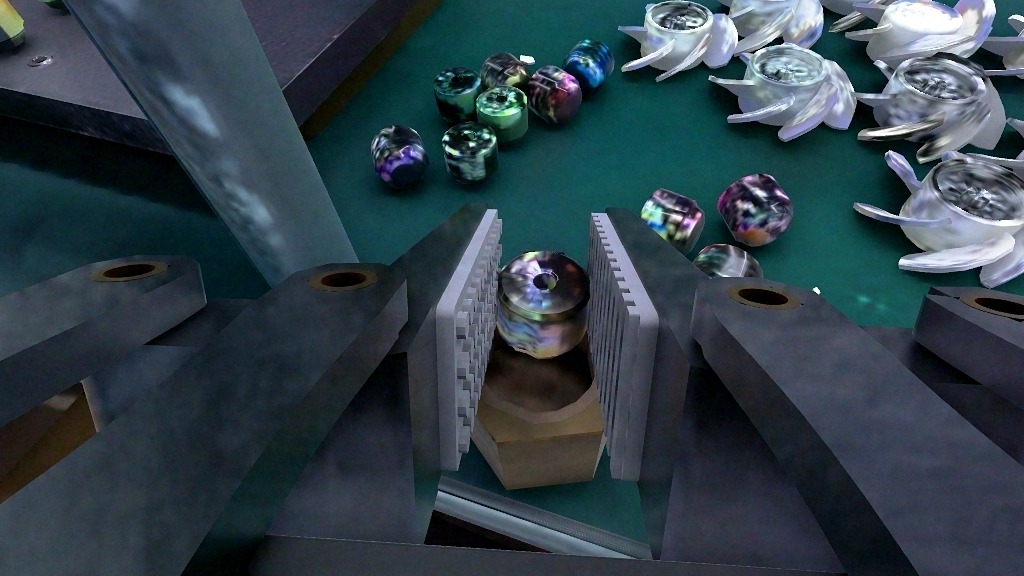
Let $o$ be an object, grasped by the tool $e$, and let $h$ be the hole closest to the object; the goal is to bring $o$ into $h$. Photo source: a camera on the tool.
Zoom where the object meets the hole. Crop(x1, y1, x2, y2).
crop(380, 230, 640, 490)
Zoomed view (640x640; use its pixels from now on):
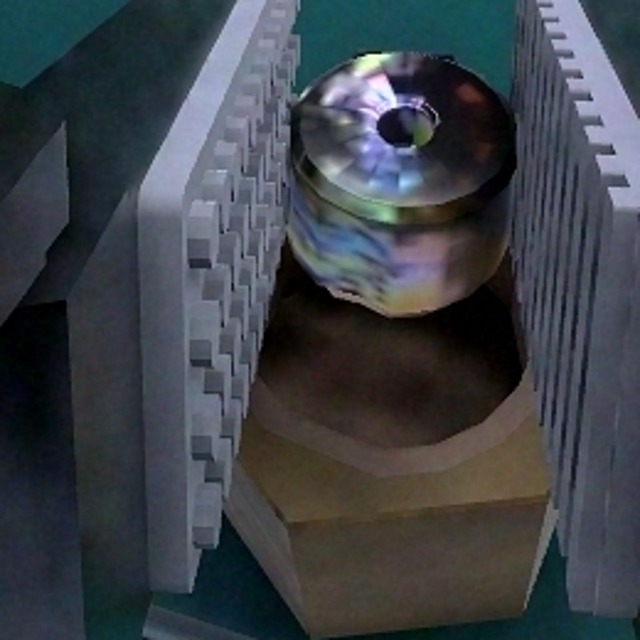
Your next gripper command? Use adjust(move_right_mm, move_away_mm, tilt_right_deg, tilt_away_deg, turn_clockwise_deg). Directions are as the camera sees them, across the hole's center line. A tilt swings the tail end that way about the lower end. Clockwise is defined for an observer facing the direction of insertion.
adjust(-0.5, -5.1, -4, -6, 0)
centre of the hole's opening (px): (390, 312)
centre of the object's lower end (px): (394, 256)
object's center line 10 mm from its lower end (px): (400, 182)
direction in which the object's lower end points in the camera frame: [-0.01, 0.68, 0.73]
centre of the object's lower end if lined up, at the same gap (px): (390, 307)
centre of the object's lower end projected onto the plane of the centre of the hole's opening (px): (394, 261)
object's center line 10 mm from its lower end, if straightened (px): (392, 192)
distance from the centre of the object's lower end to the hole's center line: 5.2 mm
